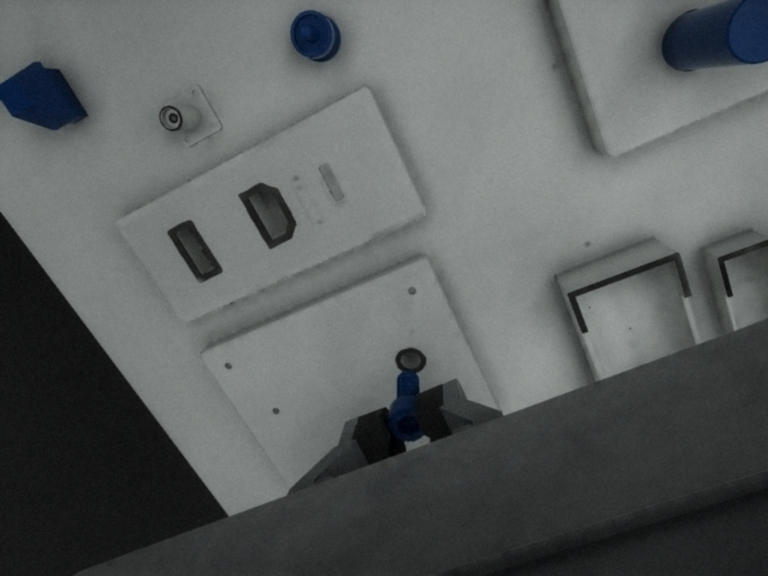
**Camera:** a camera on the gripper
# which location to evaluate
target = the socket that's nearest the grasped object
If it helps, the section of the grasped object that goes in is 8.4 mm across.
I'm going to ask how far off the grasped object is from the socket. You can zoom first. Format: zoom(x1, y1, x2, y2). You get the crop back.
zoom(350, 300, 520, 470)
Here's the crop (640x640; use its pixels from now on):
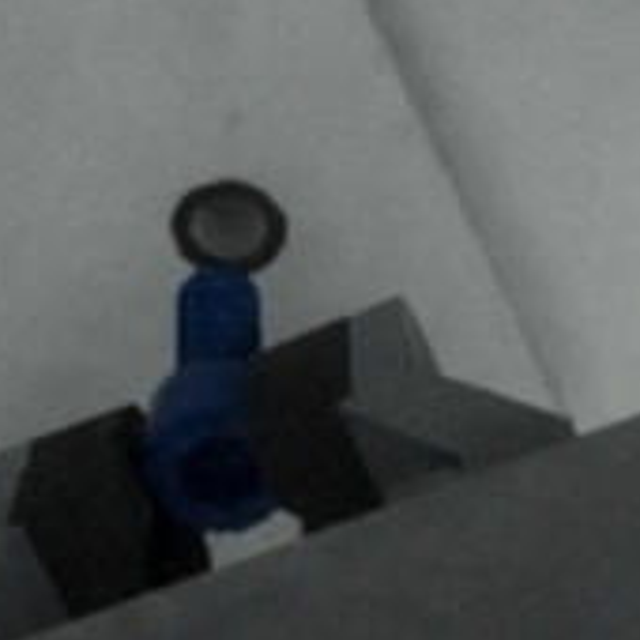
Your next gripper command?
Tilt the grasped object's back end 3.0° left and 2.3° farther from the camera, pivoting on its leading end. Shift the grasped object 4.9 mm farther from the camera. Then slide it straight in.
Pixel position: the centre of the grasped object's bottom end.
x=218, y=299
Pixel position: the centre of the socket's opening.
x=228, y=229
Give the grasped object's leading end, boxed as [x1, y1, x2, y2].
[176, 263, 259, 335]
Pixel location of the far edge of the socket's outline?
x=225, y=263
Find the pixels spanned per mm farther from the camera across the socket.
7.7
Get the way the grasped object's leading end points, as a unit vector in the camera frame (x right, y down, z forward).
[0.05, -0.34, 0.94]
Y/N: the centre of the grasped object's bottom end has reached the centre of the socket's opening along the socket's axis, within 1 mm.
no
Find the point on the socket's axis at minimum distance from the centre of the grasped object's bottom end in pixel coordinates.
x=217, y=340
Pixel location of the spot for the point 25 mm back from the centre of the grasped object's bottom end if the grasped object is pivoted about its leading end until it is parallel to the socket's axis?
x=202, y=455
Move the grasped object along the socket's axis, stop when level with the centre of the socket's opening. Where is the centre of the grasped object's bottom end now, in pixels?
x=229, y=191
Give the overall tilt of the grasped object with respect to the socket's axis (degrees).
3.8°
